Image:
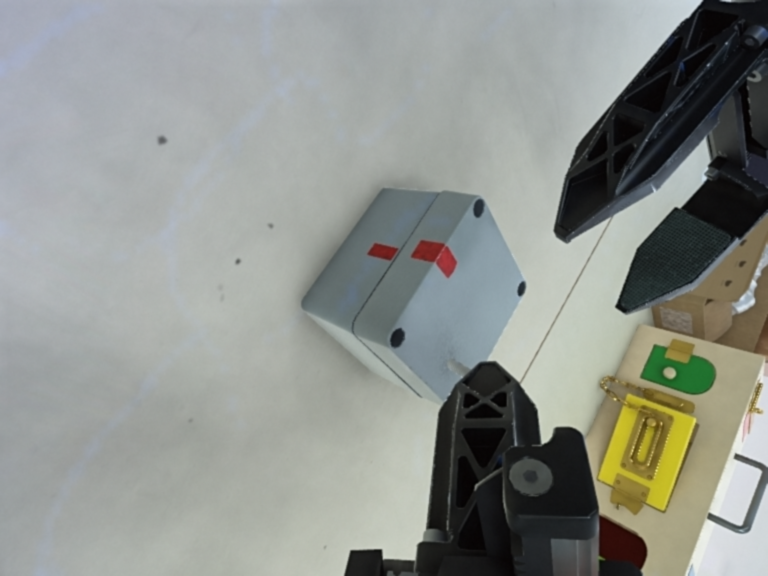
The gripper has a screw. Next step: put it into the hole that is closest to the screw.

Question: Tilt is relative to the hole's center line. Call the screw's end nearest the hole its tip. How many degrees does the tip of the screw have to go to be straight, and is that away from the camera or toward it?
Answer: 8.1°, toward the camera
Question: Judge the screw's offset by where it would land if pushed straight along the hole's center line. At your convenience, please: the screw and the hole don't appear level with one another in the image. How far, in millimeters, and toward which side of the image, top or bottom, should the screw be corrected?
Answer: Toward the top, 1.0 mm
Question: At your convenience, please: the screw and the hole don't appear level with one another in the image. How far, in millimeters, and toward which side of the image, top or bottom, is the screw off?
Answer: Toward the bottom, 1.0 mm
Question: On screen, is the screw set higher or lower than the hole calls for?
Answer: lower
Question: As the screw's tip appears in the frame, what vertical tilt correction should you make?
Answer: Tip tilted down
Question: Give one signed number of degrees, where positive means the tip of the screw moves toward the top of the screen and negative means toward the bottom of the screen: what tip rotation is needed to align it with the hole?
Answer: -8.3
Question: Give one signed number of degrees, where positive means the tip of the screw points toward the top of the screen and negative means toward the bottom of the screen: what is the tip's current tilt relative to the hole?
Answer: 8.3
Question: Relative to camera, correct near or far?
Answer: Near
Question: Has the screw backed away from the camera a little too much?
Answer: Yes
